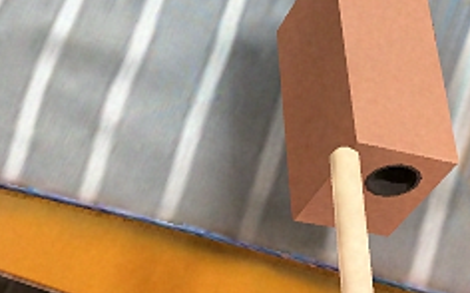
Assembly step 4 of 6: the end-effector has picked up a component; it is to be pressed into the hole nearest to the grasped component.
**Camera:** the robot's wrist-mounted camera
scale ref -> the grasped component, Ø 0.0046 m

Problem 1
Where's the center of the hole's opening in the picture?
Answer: [393, 180]
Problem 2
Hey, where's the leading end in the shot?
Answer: [343, 151]
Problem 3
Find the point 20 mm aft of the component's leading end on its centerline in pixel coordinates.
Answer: [354, 260]
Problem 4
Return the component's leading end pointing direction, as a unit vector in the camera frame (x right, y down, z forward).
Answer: [-0.11, -0.83, 0.55]
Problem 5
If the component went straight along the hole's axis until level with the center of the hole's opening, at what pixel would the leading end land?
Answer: [340, 122]
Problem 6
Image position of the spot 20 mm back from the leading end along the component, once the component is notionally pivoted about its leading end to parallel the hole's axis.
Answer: [357, 260]
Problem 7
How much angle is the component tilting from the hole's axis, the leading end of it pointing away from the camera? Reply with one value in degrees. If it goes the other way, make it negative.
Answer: +0.7
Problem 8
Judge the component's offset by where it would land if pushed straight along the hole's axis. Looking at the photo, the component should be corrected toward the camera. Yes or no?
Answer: No
